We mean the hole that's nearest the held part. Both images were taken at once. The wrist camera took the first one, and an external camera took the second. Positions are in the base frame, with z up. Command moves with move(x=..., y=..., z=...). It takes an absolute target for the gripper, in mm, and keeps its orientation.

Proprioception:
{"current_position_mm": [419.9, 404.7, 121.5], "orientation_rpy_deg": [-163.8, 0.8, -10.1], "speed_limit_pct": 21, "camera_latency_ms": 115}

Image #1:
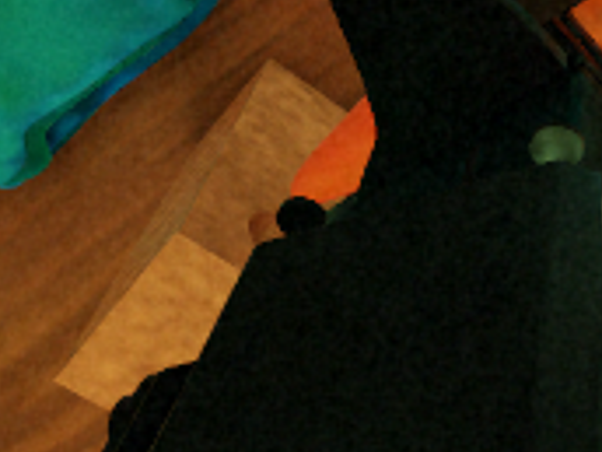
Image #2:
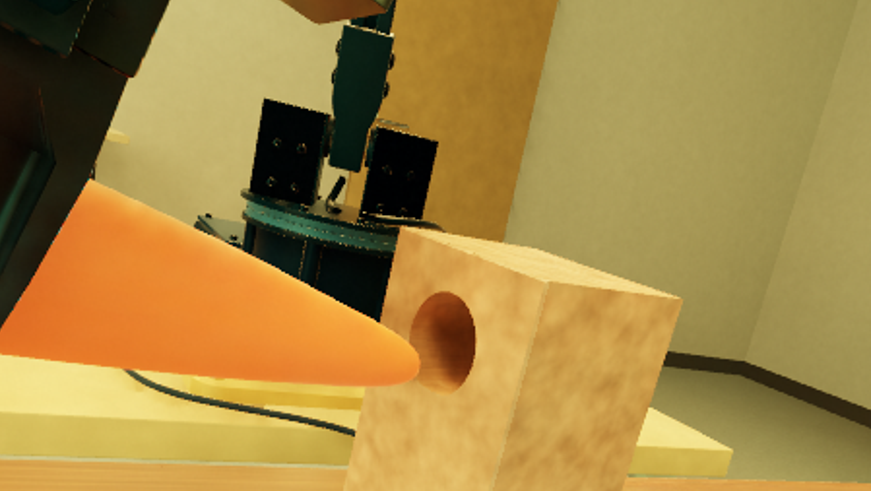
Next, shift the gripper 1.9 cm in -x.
move(x=400.9, y=404.7, z=121.5)
